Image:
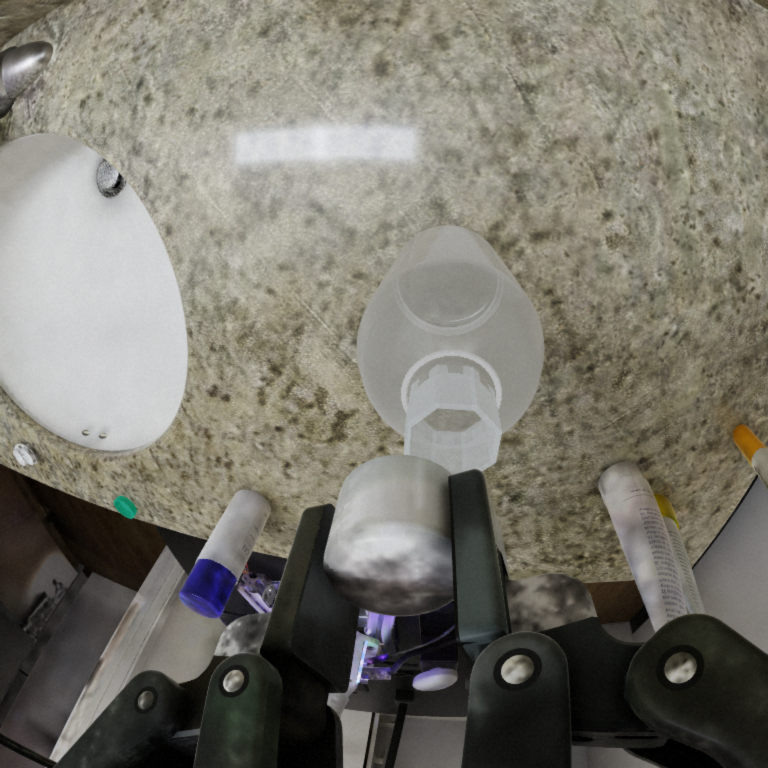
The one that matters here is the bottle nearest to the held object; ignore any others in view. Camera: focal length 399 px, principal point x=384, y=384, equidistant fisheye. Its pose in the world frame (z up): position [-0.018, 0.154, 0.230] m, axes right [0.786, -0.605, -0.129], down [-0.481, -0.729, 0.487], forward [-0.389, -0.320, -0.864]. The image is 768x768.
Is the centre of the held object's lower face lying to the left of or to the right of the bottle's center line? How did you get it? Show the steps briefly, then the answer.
Leading end at x=401, y=505, bottle at x=452, y=445
Gap along the axis ≈ 8.6 mm
Pushed straight on, it lands at x=404, y=479
Its miss has a component of 44.9 px to the left
Scale that way ≈ 4.26 px/mm
Offset = 44.9 / 4.26 = 10.5 mm
=> left
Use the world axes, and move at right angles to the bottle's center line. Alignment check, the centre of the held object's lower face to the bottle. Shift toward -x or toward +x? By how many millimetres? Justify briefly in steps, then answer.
Move to the right ≈ 10.5 mm, along [0.80, -0.60, 0.00]
Move away from the viewer ≈ -11.6 mm, along [-0.60, -0.80, 0.00]
x: 10.5 × 0.8 + -11.6 × -0.6 = 15.4 mm
=> +x, 15.4 mm
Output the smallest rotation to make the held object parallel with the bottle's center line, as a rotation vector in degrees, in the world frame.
[1, -5, 0]
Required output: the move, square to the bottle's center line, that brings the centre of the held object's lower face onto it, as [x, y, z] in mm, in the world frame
[15.4, 3.0, 0.0]
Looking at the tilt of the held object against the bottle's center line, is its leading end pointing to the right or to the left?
left
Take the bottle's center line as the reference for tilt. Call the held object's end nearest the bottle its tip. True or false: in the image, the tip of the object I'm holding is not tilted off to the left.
False
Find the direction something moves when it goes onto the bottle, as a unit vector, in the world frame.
[0.00, 0.00, -1.00]
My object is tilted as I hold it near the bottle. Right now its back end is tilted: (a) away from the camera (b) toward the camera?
b
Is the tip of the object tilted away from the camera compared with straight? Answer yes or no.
yes
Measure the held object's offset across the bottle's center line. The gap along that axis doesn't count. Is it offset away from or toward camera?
Away
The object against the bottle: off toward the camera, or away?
away
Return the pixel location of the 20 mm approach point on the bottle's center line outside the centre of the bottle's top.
x=452, y=510
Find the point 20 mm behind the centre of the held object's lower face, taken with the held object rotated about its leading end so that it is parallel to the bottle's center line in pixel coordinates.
x=391, y=578
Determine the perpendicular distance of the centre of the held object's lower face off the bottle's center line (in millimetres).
15.7 mm
